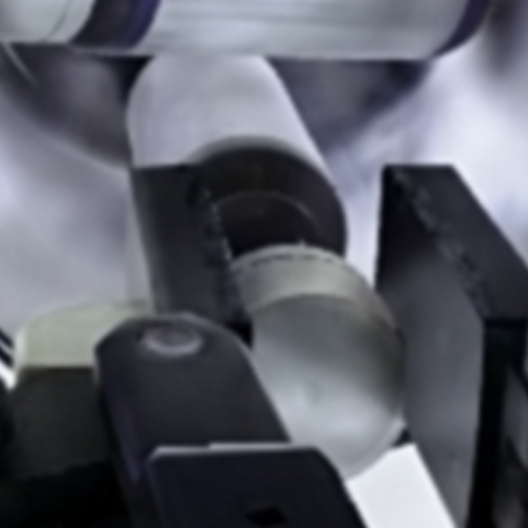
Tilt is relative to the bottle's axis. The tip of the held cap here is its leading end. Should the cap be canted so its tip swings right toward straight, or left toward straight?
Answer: Right
